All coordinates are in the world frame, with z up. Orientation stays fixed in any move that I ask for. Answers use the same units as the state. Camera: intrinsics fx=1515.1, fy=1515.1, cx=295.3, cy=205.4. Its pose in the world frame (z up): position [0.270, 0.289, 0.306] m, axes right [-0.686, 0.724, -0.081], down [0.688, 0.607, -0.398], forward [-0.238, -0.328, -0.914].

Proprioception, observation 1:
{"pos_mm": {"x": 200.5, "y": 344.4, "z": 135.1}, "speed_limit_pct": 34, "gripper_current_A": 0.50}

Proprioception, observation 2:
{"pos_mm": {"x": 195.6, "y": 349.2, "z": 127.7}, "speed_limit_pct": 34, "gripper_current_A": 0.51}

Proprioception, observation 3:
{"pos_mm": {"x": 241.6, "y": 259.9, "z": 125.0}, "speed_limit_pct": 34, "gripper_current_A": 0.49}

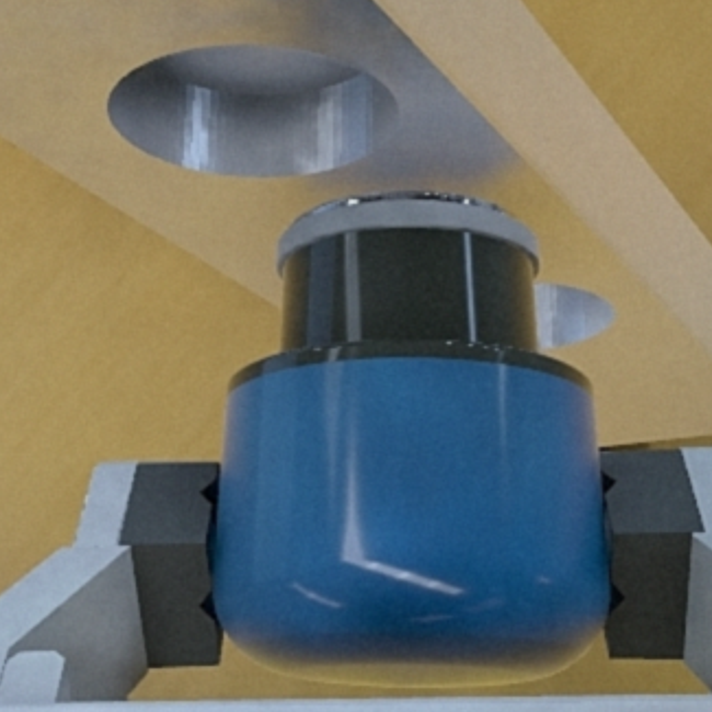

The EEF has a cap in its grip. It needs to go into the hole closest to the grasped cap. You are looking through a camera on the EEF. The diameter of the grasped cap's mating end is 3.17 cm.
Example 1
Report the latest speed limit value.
34%
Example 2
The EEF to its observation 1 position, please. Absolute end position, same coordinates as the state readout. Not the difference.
{"x": 200.5, "y": 344.4, "z": 135.1}
